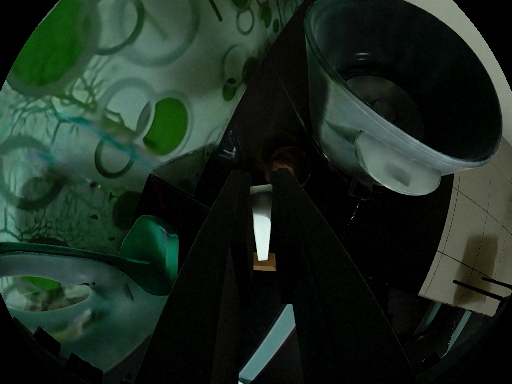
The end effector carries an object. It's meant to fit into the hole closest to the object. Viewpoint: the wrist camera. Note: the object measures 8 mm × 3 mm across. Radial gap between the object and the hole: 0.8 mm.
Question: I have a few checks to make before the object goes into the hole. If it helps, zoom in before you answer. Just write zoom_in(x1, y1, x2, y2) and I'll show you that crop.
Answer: zoom_in(240, 210, 340, 310)
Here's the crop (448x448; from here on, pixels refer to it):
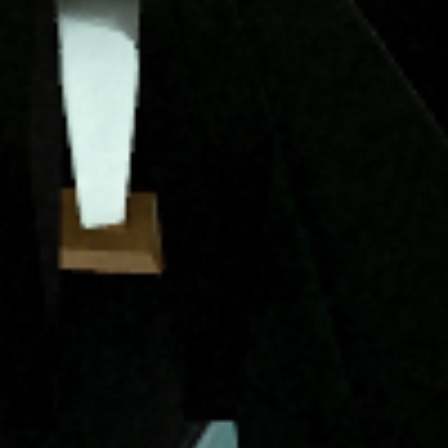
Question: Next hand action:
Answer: Swing the object's tail end 7.0° left, pivoting on its leading end. Turn it 12.6° clockwise, as seen from its tail end. Then slide it straight in.
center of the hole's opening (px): (105, 217)
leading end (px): (102, 217)
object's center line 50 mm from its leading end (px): (101, 143)
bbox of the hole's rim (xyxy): [80, 205, 130, 230]
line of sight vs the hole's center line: 13.0°
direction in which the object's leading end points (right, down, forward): [0.04, 0.52, 0.85]
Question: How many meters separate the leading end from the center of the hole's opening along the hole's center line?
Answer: Unclear from nearly end-on: about 0.0000 to 0.0060 m. A side view would help.
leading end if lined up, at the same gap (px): (103, 215)
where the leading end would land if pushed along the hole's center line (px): (104, 219)
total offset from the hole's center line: 0.0005 m
